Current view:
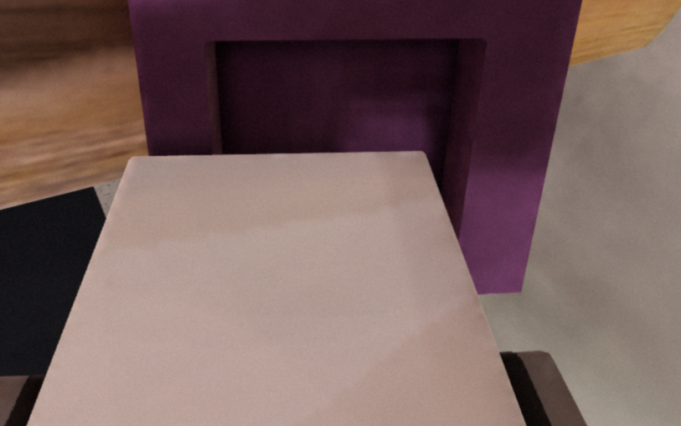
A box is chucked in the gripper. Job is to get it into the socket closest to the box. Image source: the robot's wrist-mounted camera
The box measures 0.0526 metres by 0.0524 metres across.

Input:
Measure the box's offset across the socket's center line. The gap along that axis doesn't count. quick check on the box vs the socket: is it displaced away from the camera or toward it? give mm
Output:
away from the camera, 12 mm
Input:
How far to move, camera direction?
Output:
12 mm toward the camera.
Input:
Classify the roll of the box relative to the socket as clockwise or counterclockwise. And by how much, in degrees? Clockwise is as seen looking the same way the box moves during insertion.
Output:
0 deg
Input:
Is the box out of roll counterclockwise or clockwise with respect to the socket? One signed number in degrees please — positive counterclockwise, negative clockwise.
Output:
0
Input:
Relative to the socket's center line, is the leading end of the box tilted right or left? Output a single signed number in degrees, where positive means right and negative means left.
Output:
1
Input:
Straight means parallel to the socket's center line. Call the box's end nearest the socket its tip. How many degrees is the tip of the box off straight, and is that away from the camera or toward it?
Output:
10°, toward the camera
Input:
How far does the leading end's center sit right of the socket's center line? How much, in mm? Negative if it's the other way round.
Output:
-15
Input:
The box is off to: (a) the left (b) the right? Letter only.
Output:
a
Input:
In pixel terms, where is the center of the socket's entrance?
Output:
(344, 164)
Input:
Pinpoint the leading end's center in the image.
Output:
(282, 251)
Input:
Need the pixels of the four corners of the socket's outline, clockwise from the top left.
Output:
(203, 40), (487, 38), (455, 262), (221, 272)
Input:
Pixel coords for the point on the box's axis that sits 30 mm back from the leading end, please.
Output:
(282, 405)
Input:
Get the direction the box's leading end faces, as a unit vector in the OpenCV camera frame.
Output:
[-0.07, -0.54, 0.84]
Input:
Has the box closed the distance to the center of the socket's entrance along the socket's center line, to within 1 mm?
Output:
no
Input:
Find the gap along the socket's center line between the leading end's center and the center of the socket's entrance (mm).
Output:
10 mm
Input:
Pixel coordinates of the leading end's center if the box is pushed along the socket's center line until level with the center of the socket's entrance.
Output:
(281, 219)
